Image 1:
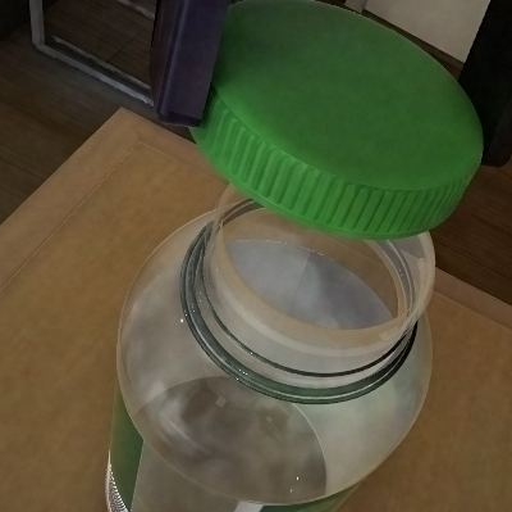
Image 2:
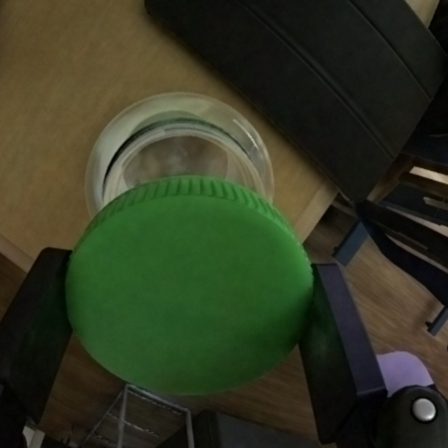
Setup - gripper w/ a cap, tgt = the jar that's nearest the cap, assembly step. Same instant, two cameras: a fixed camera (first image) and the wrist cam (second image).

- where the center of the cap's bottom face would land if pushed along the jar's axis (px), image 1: (314, 177)
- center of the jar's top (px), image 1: (331, 235)
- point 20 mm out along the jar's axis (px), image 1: (360, 172)
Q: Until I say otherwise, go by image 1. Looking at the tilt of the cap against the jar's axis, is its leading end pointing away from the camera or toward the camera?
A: toward
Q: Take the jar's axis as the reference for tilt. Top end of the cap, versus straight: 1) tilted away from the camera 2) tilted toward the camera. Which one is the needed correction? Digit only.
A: 2
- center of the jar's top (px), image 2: (185, 215)
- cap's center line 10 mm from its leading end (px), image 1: (349, 91)
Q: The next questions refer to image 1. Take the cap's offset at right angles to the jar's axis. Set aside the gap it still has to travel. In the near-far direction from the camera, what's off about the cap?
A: It's too far from the camera.
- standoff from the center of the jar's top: 14.6 mm
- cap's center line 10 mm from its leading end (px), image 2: (188, 313)
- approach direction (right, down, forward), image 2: [-0.05, -0.11, 0.99]
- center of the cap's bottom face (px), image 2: (188, 289)
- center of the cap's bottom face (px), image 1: (332, 130)
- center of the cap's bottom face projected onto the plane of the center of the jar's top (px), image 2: (185, 267)
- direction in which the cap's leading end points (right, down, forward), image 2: [0.02, -0.20, 0.98]
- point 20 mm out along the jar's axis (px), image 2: (190, 237)
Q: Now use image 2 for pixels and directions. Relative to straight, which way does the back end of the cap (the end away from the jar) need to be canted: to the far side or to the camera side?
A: Camera side
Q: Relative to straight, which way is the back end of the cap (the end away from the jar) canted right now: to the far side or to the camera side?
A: Far side
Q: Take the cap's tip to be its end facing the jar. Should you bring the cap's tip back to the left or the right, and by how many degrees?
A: The left, 5°
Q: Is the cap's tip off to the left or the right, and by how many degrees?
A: The right, 5°
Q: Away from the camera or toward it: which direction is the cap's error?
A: Away from the camera.
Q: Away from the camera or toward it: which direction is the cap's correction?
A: Toward the camera.
